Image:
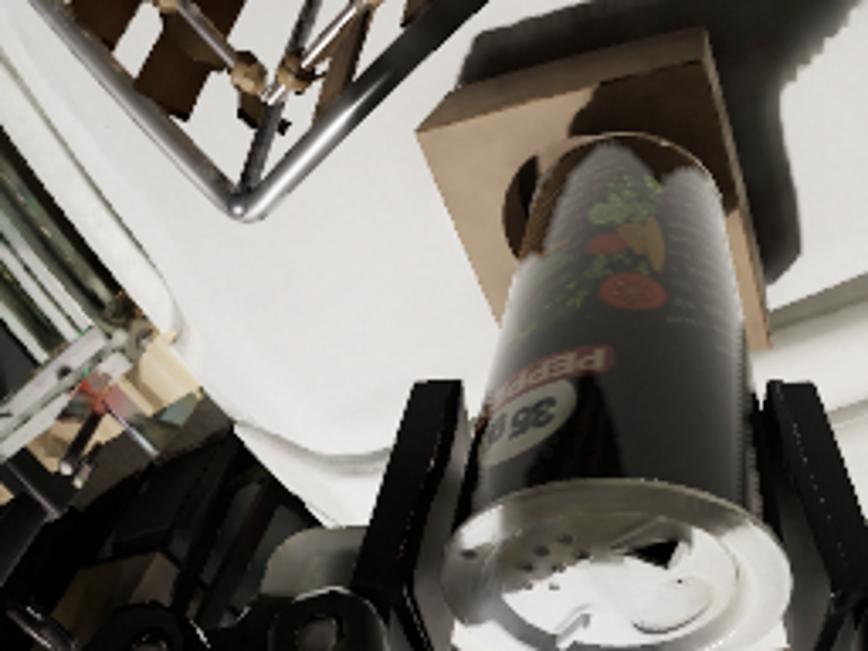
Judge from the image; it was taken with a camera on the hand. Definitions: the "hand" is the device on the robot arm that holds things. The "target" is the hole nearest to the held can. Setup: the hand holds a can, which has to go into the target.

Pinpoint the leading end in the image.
(626, 221)
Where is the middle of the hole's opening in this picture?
(597, 226)
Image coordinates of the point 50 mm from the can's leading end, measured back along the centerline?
(622, 373)
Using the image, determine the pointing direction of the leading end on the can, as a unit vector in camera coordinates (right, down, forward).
[0.03, -0.51, 0.86]
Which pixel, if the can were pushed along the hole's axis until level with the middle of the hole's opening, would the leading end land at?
(631, 196)
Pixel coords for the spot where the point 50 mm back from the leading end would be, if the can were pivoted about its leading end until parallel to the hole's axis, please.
(595, 379)
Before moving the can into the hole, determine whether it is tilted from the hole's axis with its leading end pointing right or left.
left
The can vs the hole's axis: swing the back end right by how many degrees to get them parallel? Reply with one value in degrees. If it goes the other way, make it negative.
-4
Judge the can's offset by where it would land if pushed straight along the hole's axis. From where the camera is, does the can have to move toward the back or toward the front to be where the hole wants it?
back
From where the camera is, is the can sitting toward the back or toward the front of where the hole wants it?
front
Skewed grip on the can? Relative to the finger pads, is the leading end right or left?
right
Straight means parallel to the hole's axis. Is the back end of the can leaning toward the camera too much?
Yes
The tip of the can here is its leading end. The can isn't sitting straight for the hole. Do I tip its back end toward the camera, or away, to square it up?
Away
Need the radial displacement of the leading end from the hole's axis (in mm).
11.1 mm
